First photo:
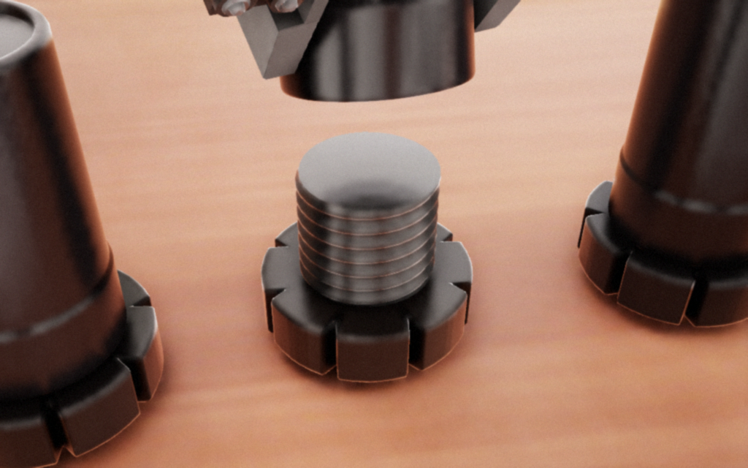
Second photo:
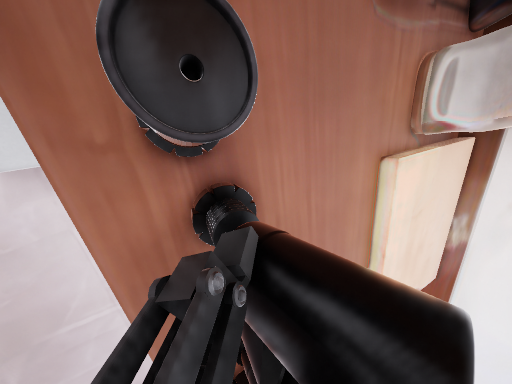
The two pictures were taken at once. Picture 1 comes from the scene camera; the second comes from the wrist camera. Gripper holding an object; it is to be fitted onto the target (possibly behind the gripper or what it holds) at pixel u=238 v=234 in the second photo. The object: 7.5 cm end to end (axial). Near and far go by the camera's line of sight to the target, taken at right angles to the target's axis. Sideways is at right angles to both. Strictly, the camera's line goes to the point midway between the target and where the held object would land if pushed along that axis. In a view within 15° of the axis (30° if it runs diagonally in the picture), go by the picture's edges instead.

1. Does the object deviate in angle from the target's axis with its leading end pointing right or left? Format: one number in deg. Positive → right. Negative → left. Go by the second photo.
-16.1
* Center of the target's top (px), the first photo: (369, 168)
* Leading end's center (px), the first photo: (377, 80)
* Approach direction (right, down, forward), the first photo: [-0.01, 0.80, 0.61]
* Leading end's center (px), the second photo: (248, 258)
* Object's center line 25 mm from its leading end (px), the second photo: (281, 282)
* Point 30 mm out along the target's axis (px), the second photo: (256, 260)
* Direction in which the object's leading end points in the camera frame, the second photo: [-0.64, -0.12, 0.76]
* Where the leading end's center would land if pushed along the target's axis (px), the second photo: (235, 237)
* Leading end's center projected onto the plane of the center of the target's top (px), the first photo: (376, 173)
